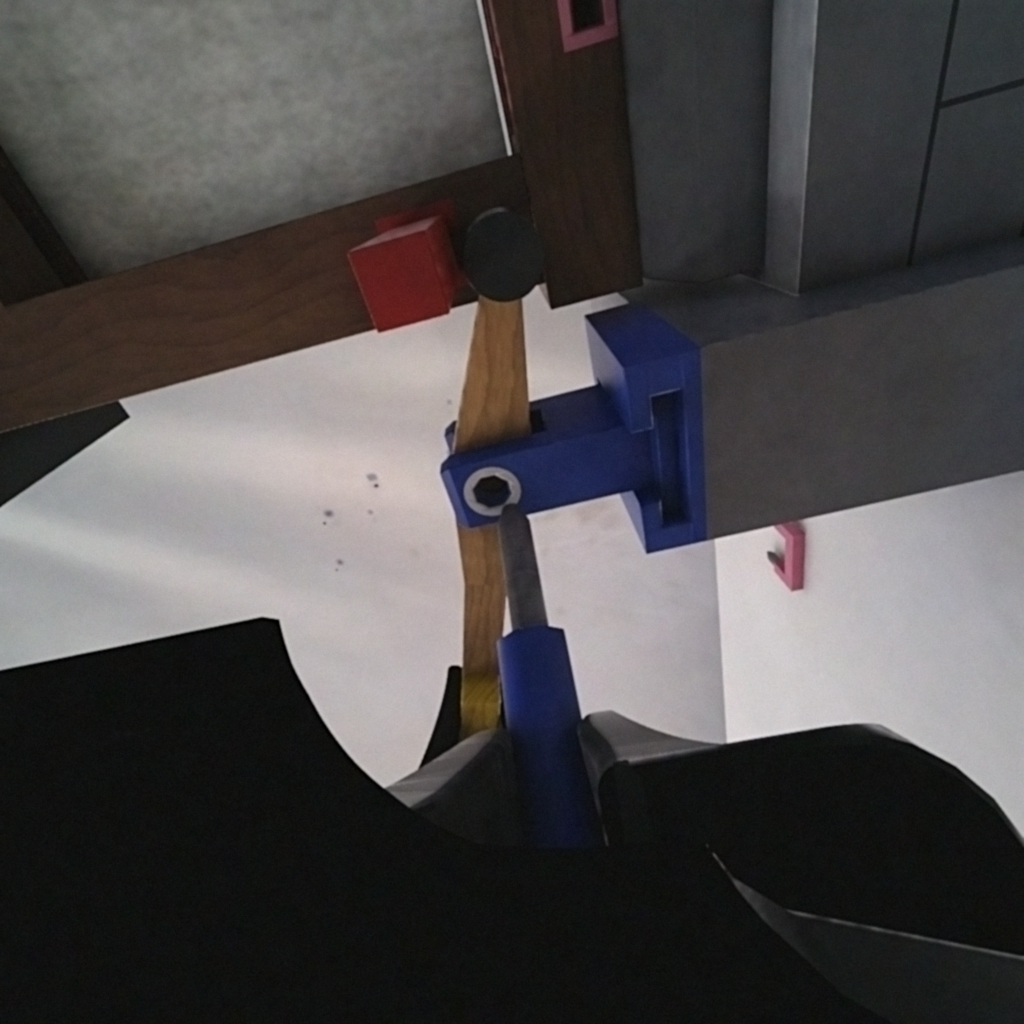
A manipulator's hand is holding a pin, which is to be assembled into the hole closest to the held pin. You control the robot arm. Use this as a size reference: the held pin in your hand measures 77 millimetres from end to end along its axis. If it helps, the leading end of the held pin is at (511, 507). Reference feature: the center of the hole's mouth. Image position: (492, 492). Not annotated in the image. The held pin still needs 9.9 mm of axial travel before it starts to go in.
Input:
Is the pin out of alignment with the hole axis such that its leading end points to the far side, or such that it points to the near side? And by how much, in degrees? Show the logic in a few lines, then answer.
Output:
If it were straight, the pin would be seen about 33° from end-on
It's seen about 54° from end-on
Its rear end leans 54 - 33 = 21° to the far side, so its leading end points to the near side
Answer: Near side, 21°

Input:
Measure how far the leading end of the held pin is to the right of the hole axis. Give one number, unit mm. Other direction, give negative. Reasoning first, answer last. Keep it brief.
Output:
Leading end at (511, 507), hole at (492, 492)
Gap along the axis ≈ 9.9 mm
Pushed straight in, it lands at (508, 487)
Its miss has a component of 16.8 px right
Scale that way ≈ 3.78 px/mm
Offset = 16.8 / 3.78 = 4.4 mm
Answer: 4.4

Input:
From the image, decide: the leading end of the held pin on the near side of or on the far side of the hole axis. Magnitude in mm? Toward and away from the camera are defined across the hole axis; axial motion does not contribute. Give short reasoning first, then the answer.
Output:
Leading end at (511, 507), hole at (492, 492)
Gap along the axis ≈ 9.9 mm
Pushed straight in, it lands at (508, 487)
Its miss has a component of 3.1 px to the near side
Scale that way ≈ 3.24 px/mm
Offset = 3.1 / 3.24 = 1.0 mm
Answer: Near side, 1.0 mm

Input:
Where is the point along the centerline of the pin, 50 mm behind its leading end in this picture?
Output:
(544, 717)

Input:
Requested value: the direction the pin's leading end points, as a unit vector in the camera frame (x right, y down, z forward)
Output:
[-0.13, -0.81, 0.58]

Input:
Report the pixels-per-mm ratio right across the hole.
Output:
3.8
